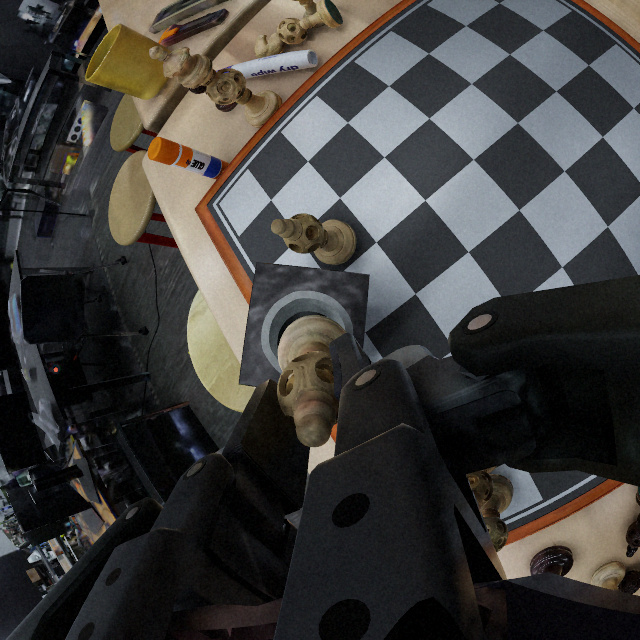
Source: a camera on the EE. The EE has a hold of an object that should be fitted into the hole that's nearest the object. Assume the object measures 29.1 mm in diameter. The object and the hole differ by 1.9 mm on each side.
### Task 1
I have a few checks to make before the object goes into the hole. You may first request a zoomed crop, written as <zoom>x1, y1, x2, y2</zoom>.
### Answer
<zoom>160, 160, 500, 500</zoom>
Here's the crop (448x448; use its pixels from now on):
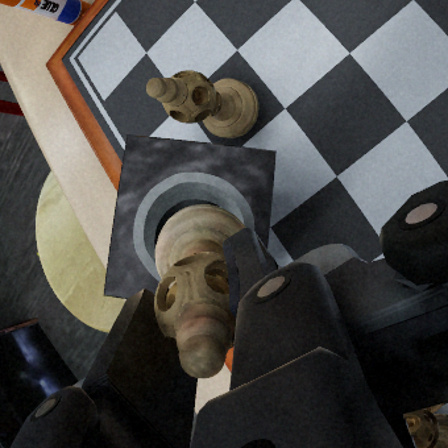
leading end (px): (203, 249)
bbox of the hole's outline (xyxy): [143, 182, 244, 281]
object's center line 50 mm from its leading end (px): (202, 320)
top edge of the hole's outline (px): (194, 181)
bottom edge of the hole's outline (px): (193, 282)
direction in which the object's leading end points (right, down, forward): [-0.01, -0.20, 0.98]
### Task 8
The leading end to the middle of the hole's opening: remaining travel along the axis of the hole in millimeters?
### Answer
Hard to tell when looking along the axis: roughly 4 to 19 mm. A look from the side would help.
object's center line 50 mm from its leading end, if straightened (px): (202, 230)
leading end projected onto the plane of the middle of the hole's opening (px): (203, 250)
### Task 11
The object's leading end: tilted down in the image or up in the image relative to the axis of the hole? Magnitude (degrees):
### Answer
up, 21°
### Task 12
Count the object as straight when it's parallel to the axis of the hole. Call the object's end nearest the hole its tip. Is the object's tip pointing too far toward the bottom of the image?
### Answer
No
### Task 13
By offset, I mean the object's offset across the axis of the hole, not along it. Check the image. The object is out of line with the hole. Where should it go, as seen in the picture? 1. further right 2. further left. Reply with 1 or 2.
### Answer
2
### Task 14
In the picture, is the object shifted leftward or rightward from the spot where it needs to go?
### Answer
It's shifted rightward.
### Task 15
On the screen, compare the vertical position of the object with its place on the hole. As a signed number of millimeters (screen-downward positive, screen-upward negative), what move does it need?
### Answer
-6 mm
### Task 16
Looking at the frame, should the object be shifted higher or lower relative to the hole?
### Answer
Higher
